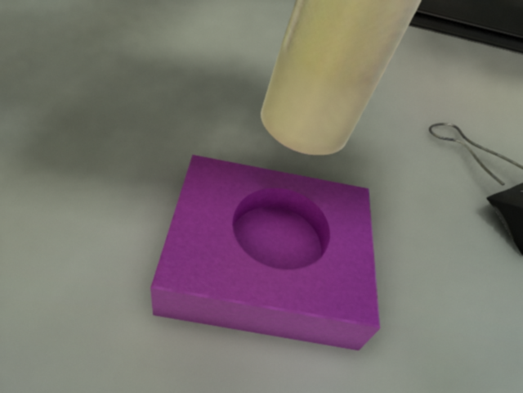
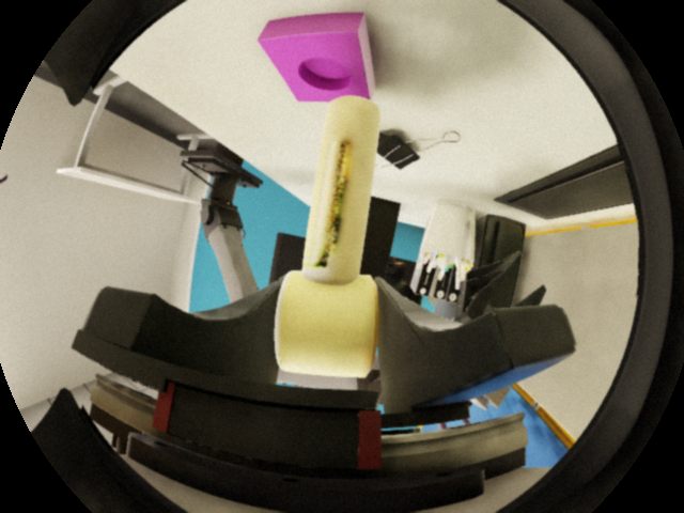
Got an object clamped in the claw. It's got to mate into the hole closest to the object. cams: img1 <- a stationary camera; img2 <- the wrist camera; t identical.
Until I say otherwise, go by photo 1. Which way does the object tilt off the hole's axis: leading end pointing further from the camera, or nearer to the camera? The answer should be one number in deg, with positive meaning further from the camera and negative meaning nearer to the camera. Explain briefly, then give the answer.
Leading end at (302, 130)
30 mm back along its center line: (335, 50)
If it were straight, that would be at (326, 52)
The difference has a component of 5.8 px further from the camera
At about 1.74 px/mm, that's 5.8 / 1.74 = 3.3 mm
Its back end leans asin(3.3 / 30) = 6° that way, so its leading end points nearer to the camera
Final answer: -6
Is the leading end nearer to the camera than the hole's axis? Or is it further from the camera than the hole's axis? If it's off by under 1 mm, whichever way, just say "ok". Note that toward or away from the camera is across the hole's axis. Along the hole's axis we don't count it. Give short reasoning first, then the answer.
Photo 1: leading end at (302, 130), hole at (281, 225)
Photo 2: leading end at (353, 106), hole at (324, 75)
Let g be the gap along the axis, d the offset away from photo 1's camera, and s the offset to the right in photo 1
s ≈ -3.4 mm
In photo 1 it looks 33.4 mm out along the axis: 0.61 g + 0.79 d + 0.02 s = 33.4
In photo 2 it looks 13.0 mm out along the axis: 0.79 g - 0.17 d + 0.59 s = 13.0
Solving: g = 24.1 mm, d = 23.8 mm
Final answer: further
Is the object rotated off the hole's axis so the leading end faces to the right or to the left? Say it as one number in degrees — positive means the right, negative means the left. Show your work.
Leading end at (302, 130)
30 mm back along its center line: (335, 50)
If it were straight, that would be at (326, 52)
The difference has a component of 7.8 px to the right
At about 3.41 px/mm, that's 7.8 / 3.41 = 2.3 mm
Its back end leans asin(2.3 / 30) = 4° that way, so its leading end points to the left
Final answer: -4
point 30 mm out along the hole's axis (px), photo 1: (301, 167)
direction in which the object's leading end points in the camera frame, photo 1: [-0.26, 0.68, 0.68]
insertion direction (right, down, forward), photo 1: [-0.16, 0.63, 0.76]
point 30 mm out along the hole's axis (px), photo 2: (312, 111)
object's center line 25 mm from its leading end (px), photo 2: (350, 144)
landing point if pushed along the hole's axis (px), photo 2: (361, 77)
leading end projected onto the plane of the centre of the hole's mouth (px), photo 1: (287, 177)
